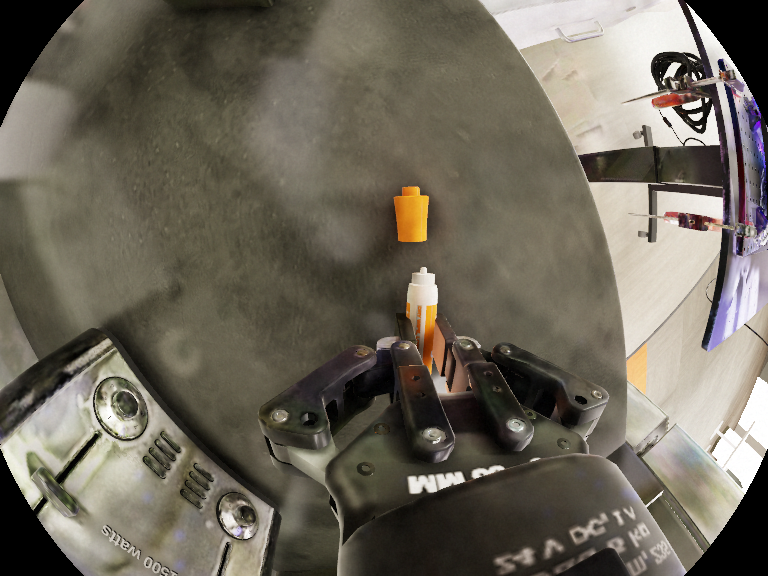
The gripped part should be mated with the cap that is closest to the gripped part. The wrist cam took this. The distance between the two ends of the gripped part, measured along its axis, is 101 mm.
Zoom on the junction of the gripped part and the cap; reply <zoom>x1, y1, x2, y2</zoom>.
<zoom>360, 200, 520, 360</zoom>
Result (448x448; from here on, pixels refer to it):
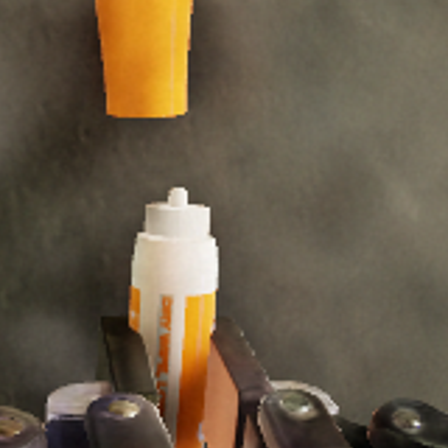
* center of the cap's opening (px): [146, 111]
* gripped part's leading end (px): [178, 187]
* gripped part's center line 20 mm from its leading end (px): [173, 286]
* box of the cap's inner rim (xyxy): [110, 107, 182, 117]
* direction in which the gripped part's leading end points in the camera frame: [0.04, -0.99, -0.15]
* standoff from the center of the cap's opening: 15.1 mm
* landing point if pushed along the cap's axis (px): [178, 111]
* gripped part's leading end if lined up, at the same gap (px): [147, 187]
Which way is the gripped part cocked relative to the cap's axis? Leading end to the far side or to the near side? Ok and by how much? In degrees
far side, 9.0°
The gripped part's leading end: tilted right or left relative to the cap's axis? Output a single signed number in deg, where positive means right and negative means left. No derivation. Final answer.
3.3
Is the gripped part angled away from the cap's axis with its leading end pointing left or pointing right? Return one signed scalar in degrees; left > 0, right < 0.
-3.3
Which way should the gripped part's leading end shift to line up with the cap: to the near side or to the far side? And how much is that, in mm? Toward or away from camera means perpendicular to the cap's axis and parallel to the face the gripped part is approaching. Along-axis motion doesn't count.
Hard to tell from this view: somewhere between 5.0 mm to the near side and 12.0 mm to the far side. A closer look or another angle would help.
